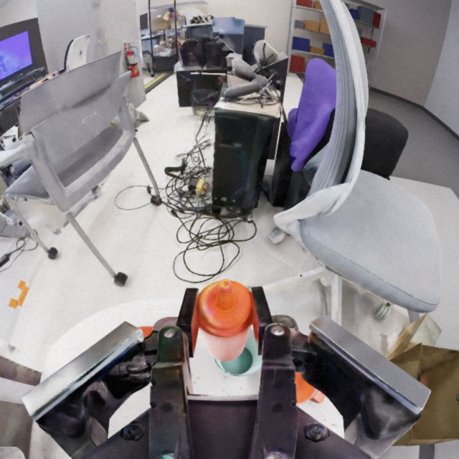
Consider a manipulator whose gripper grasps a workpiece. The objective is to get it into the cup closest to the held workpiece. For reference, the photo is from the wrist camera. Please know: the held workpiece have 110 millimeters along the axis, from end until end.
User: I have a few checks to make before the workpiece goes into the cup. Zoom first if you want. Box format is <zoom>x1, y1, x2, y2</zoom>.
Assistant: <zoom>150, 260, 300, 410</zoom>
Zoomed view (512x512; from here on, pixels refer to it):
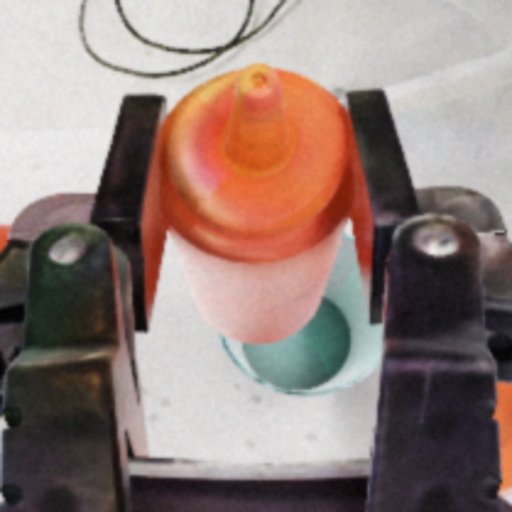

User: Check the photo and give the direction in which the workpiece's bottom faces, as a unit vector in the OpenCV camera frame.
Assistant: [-0.04, 0.61, 0.79]

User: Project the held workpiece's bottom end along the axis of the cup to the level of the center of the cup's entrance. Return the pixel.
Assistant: (257, 284)

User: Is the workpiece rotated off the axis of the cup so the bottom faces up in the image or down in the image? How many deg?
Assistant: up, 3°

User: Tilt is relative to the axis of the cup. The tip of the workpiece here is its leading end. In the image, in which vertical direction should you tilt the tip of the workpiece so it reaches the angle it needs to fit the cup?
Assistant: Down

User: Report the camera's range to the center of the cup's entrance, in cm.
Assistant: 21.6 cm

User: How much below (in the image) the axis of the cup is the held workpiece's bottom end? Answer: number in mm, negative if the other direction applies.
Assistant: -7

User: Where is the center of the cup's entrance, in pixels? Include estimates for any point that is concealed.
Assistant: (308, 309)

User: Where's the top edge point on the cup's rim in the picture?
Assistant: (307, 227)

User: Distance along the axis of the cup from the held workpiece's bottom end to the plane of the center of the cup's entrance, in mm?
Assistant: Unclear when looking along the axis: probably 0 to 9 mm. A look from the side would settle it.

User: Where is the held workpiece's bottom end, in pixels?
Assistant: (257, 281)

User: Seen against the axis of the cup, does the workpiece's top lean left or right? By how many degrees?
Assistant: right, 1°

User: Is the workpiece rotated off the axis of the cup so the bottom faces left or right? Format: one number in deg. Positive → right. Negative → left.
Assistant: -1

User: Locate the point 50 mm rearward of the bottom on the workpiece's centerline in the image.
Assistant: (263, 240)

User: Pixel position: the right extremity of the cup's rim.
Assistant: (396, 306)
